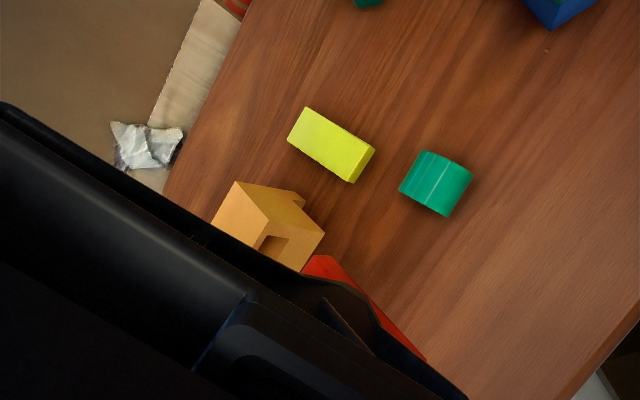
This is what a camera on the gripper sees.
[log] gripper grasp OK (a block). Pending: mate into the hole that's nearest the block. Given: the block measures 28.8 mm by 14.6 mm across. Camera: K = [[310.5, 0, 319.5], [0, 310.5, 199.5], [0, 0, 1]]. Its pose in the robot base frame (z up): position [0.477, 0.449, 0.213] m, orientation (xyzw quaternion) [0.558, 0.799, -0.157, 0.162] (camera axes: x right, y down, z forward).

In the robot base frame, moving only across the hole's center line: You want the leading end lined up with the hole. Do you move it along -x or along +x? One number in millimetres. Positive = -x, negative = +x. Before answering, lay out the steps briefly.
Move right ≈ -11.2 mm, along [-0.80, 0.35, -0.49]
Move farther from the camera ≈ 8.6 mm, along [0.55, 0.10, -0.83]
x: -11.2 × -0.8 + 8.6 × 0.55 = 13.7 mm
Final answer: -13.7

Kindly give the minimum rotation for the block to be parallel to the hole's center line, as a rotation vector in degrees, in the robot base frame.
[4, -2, 3]

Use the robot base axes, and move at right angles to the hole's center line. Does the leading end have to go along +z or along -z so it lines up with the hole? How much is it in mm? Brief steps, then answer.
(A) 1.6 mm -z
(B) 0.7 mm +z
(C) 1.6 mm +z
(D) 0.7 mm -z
Move right ≈ -11.2 mm, along [-0.80, 0.35, -0.49]
Move farther from the camera ≈ 8.6 mm, along [0.55, 0.10, -0.83]
z: -11.2 × -0.49 + 8.6 × -0.83 = -1.6 mm
Final answer: A

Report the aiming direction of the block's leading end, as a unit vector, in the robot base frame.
[-0.30, -0.93, -0.19]

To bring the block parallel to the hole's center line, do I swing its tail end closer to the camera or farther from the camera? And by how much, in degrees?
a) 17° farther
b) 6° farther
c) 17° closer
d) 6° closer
d

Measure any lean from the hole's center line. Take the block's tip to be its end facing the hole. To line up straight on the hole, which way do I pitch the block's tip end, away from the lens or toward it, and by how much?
Away from the lens, 6°

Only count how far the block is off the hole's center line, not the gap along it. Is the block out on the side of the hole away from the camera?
No

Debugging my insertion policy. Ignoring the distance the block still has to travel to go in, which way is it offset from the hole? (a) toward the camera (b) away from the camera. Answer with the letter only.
a

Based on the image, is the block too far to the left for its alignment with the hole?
No

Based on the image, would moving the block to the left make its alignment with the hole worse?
No

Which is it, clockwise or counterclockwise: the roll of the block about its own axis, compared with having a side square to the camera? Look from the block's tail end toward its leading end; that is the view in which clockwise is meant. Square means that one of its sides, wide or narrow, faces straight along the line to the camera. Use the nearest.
counterclockwise

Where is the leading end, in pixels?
(305, 276)

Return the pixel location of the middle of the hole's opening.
(264, 259)

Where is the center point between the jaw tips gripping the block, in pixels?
(331, 318)

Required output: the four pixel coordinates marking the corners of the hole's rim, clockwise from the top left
(267, 234), (289, 238), (262, 282), (238, 281)

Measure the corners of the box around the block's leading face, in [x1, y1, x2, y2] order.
[280, 253, 330, 299]

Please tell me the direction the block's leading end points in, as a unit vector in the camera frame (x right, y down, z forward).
[-0.60, -0.58, 0.55]

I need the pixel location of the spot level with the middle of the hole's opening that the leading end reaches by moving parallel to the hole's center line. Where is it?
(275, 239)
